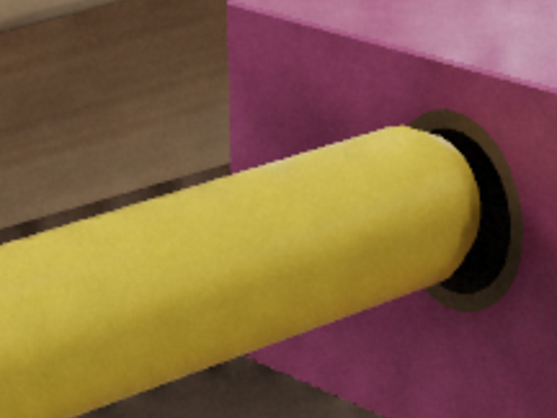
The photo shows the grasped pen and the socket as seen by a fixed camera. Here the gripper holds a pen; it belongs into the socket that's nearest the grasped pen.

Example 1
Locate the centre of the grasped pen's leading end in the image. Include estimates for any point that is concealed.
(437, 195)

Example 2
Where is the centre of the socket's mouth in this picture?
(454, 212)

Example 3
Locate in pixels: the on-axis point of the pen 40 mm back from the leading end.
(75, 318)

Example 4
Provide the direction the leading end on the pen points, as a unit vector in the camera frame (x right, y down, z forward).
[0.71, -0.33, 0.63]

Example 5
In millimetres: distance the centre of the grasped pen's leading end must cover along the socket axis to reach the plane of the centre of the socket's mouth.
1.2 mm

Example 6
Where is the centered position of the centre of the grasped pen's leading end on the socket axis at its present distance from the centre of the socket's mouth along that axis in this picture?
(443, 214)

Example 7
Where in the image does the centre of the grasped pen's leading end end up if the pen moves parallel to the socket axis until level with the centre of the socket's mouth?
(448, 193)

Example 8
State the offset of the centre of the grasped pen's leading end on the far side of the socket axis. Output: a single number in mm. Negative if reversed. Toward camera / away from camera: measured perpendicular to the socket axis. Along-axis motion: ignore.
+0.3

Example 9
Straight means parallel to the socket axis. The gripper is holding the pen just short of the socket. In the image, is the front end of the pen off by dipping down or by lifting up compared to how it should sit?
up

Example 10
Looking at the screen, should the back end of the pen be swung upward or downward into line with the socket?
upward

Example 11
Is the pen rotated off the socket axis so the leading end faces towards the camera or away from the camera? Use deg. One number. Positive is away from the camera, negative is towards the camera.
+1.2

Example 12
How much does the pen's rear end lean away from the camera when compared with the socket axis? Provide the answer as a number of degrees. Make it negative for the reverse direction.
-1.2
